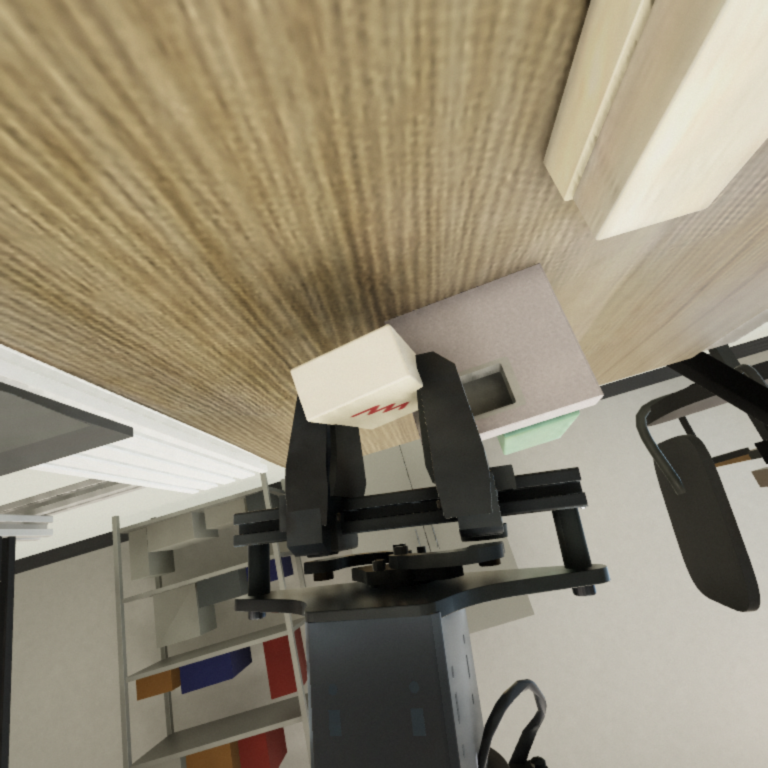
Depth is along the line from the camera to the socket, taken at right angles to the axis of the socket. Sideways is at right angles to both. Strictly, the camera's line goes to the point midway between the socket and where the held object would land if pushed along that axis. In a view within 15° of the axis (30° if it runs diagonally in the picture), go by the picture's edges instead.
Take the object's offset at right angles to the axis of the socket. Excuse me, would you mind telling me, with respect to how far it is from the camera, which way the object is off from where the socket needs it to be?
Too far from the camera

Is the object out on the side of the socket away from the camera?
Yes

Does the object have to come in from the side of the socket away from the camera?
Yes

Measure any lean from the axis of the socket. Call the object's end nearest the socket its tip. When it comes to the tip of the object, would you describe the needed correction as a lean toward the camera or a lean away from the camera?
Toward

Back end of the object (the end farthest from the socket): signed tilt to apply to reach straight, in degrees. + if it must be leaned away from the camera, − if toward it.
8°

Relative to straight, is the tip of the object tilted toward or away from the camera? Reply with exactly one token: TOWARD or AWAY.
AWAY

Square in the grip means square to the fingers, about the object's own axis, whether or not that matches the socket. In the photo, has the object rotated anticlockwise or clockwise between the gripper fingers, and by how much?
It has rotated 13° anticlockwise between the fingers.

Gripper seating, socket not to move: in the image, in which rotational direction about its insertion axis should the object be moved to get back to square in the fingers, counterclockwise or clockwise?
Clockwise

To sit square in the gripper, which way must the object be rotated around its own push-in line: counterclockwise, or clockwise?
It must be rotated clockwise, by 13 degrees.

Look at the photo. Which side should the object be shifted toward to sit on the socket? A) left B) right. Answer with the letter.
B

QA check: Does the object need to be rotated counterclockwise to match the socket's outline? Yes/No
No

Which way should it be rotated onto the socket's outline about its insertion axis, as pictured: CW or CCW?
CW
